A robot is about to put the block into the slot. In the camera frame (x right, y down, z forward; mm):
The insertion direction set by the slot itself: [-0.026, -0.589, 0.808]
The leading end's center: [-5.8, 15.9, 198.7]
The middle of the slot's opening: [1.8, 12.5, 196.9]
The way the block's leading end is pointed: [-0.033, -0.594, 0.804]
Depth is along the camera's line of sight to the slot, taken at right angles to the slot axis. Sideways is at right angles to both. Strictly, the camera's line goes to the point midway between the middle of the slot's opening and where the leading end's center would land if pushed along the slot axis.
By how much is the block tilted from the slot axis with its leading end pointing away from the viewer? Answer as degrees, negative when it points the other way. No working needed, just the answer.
-0.4

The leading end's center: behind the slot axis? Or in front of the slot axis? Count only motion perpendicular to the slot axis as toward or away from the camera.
Behind

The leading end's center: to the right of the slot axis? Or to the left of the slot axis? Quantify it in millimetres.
Left, 8 mm
